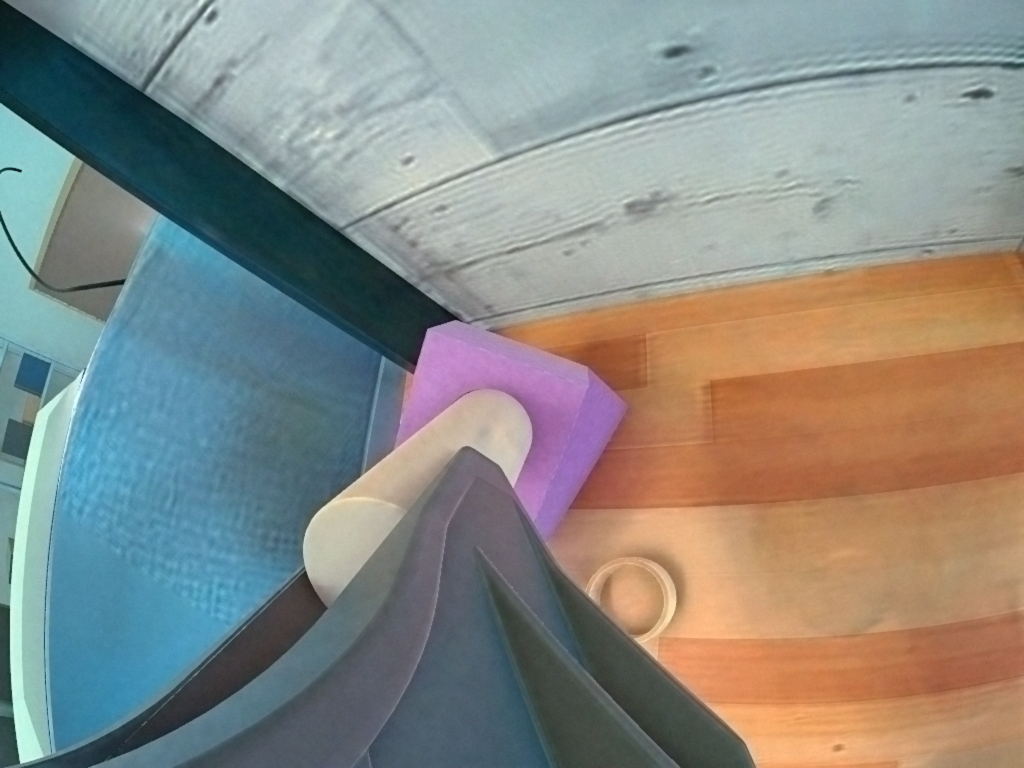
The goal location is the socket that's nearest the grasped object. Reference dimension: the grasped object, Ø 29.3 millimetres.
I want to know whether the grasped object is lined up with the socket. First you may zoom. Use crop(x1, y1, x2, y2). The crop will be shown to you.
crop(410, 340, 580, 510)
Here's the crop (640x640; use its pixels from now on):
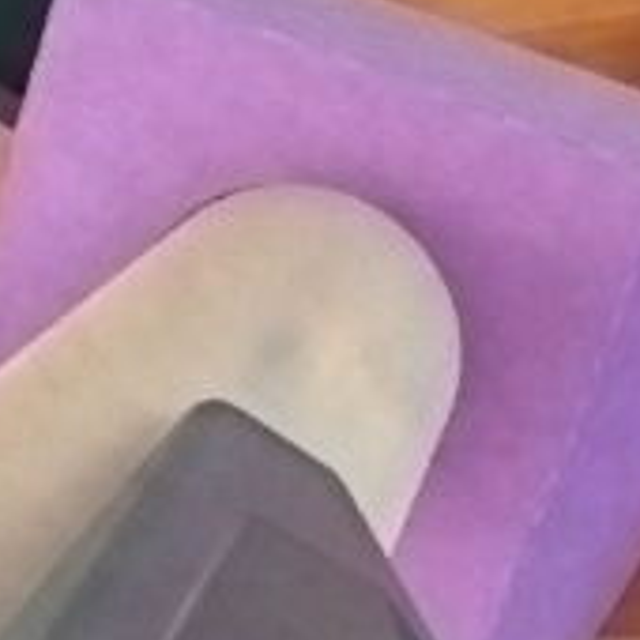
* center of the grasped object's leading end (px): (296, 345)
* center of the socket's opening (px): (286, 349)
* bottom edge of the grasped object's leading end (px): (298, 501)
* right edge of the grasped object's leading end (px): (461, 353)
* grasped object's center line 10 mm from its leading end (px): (272, 378)
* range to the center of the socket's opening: 16.5 cm
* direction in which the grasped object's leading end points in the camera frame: [0.16, -0.18, 0.97]
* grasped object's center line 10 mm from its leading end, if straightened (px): (274, 381)
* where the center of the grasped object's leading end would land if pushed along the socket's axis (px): (300, 339)
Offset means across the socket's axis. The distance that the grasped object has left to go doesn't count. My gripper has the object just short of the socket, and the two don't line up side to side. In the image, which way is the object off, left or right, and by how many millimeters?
Right, 1.3 mm
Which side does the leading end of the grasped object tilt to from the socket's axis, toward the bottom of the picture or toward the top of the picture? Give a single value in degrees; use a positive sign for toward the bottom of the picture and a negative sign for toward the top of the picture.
1
